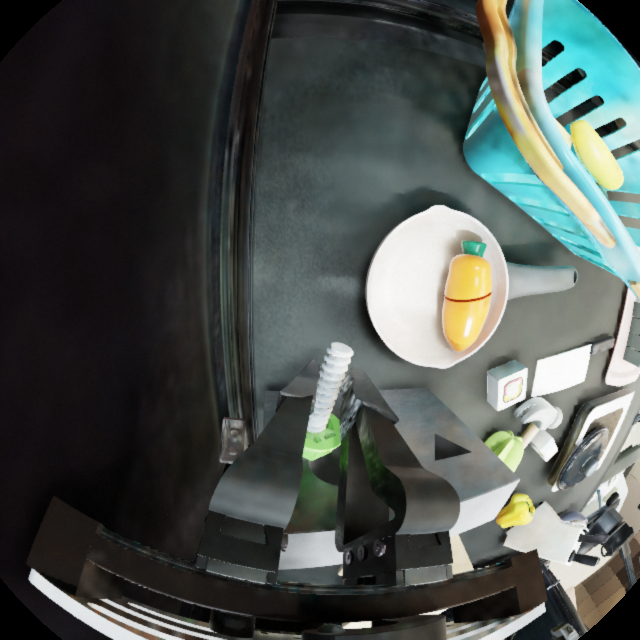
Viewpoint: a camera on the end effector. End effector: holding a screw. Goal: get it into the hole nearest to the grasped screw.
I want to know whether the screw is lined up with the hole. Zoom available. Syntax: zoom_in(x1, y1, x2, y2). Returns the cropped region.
zoom_in(170, 300, 420, 550)
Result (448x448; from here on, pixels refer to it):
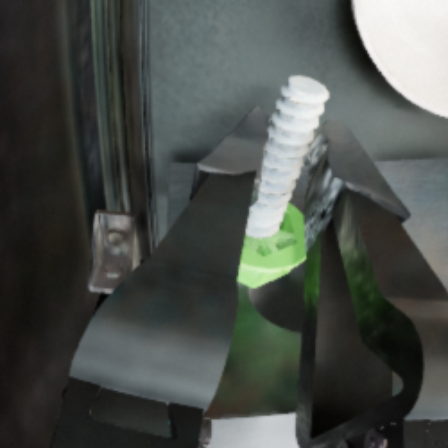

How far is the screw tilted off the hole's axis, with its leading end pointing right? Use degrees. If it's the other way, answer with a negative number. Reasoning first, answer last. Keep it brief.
Leading end at (247, 254)
50 mm back along its center line: (295, 118)
If it were straight, that would be at (262, 103)
The difference has a component of 34.9 px right
At about 3.98 px/mm, that's 34.9 / 3.98 = 8.8 mm
Its rear end leans asin(8.8 / 50) = 10° that way, so its leading end points left
Answer: -10

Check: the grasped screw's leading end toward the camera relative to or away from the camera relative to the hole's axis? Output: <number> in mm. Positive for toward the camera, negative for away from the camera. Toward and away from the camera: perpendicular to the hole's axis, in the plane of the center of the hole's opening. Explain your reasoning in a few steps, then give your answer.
Leading end at (247, 254), hole at (305, 292)
Gap along the axis ≈ 11.3 mm
Pushed straight in, it lands at (244, 281)
Its miss has a component of 2.5 px away from the camera
Scale that way ≈ 2.12 px/mm
Offset = 2.5 / 2.12 = 1.2 mm
Answer: -1.2

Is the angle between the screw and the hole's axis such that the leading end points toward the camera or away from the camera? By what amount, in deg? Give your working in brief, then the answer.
If it were straight, the screw would be seen about 50° from end-on
It's seen about 45° from end-on
Its rear end leans 50 - 45 = 5° toward the camera, so its leading end points away from the camera
Answer: Away, 5 degrees

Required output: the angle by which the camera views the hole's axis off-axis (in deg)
47 degrees
